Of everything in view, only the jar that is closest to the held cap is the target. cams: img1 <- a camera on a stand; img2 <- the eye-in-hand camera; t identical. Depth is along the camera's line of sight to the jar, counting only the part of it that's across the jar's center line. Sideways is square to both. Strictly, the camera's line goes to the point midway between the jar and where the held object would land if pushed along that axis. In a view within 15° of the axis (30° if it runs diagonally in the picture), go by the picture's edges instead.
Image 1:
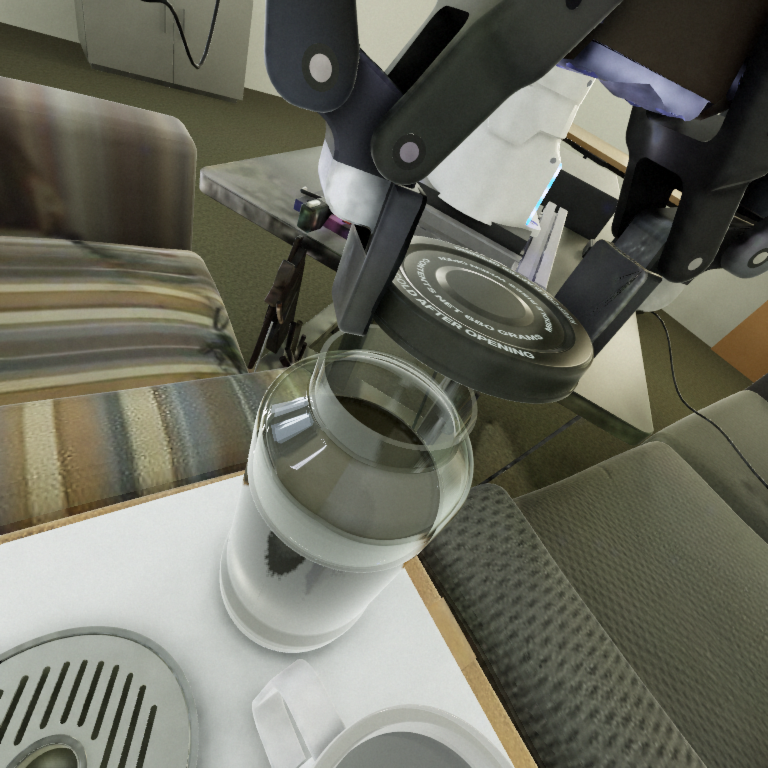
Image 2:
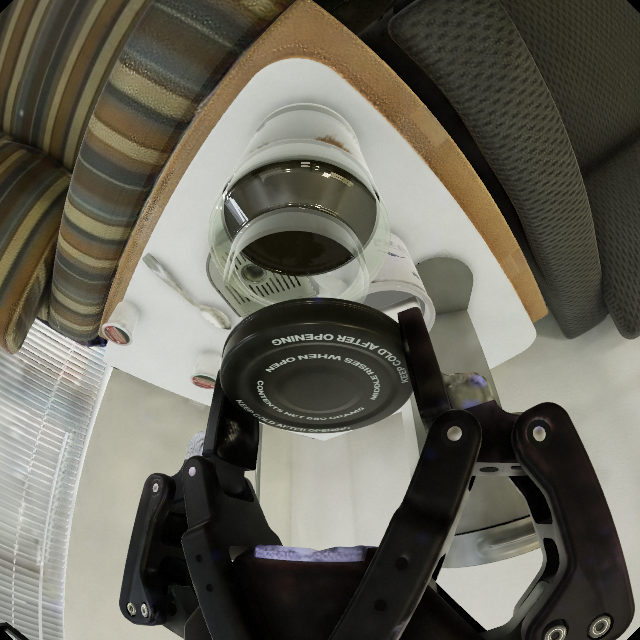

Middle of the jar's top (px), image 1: [401, 379]
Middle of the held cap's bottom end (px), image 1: [469, 321]
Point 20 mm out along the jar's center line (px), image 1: [424, 337]
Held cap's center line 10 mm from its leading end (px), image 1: [486, 291]
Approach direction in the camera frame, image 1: [-0.35, 0.67, 0.65]
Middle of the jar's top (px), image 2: [296, 288]
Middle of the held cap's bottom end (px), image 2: [318, 370]
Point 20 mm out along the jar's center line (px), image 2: [294, 326]
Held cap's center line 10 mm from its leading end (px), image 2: [318, 394]
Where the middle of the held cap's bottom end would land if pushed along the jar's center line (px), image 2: [317, 298]
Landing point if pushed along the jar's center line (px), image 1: [420, 400]
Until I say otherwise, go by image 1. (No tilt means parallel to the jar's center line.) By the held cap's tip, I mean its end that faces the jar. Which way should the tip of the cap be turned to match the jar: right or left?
Left
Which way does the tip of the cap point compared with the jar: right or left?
Right
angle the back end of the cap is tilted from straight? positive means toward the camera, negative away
-5°
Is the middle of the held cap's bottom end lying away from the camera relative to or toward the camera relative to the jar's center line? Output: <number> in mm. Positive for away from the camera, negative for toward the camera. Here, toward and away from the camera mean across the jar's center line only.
-4.7
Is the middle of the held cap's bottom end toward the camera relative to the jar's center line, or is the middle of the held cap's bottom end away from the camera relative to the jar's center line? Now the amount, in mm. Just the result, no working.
4.7 mm toward
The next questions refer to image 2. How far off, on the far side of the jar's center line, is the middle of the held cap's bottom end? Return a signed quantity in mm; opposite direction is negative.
5.5
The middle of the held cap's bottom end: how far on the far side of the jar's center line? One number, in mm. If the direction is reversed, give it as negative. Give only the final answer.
5.5
